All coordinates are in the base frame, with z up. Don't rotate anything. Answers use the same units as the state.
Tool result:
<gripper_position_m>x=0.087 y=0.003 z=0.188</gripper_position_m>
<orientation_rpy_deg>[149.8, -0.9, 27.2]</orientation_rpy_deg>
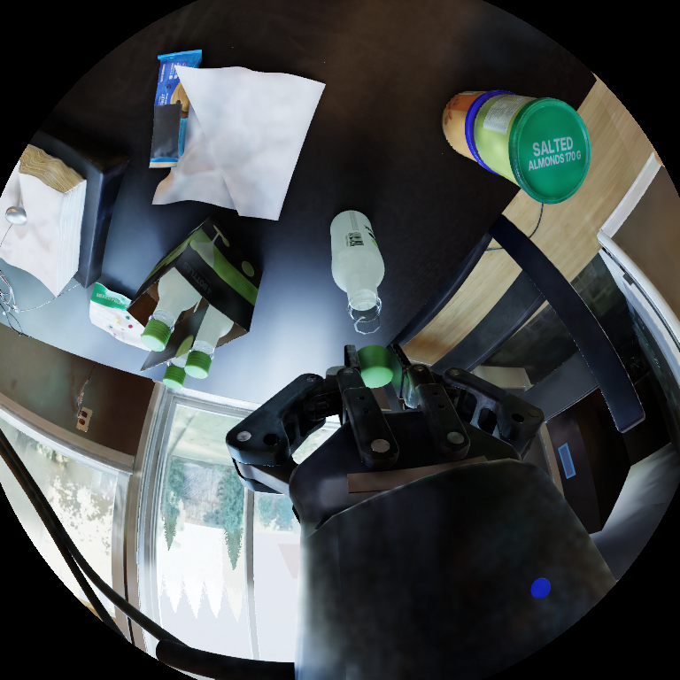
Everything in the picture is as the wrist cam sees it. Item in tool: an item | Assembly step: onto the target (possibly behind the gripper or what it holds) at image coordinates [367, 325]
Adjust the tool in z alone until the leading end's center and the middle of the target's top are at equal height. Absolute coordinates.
x=0.087 y=0.003 z=0.162

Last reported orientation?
[149.8, -0.9, 27.2]
